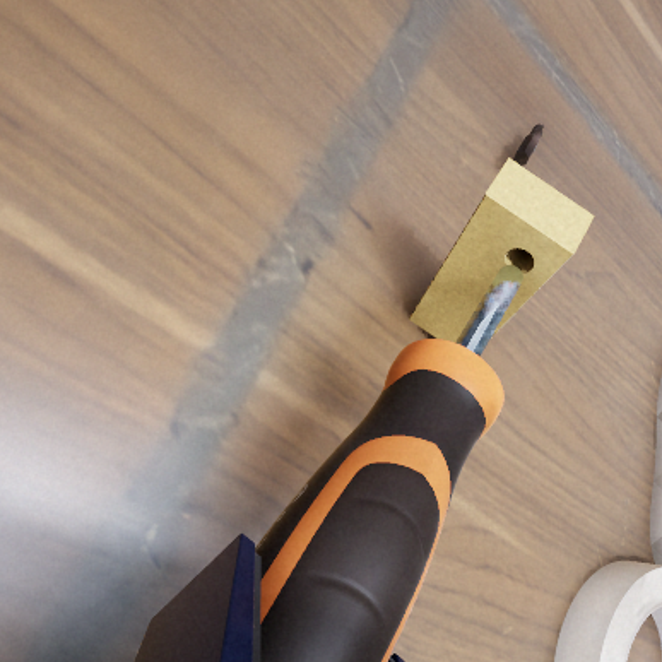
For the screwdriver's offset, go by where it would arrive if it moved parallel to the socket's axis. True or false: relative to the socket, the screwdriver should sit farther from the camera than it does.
False
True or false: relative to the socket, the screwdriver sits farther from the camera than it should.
True
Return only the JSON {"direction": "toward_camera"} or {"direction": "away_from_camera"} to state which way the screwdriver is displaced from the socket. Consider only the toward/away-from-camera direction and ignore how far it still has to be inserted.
{"direction": "away_from_camera"}
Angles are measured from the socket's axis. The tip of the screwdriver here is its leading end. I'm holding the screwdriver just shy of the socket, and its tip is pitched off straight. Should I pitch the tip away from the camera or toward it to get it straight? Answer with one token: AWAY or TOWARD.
TOWARD
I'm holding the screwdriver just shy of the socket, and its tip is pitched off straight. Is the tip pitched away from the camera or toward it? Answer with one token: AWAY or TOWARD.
AWAY
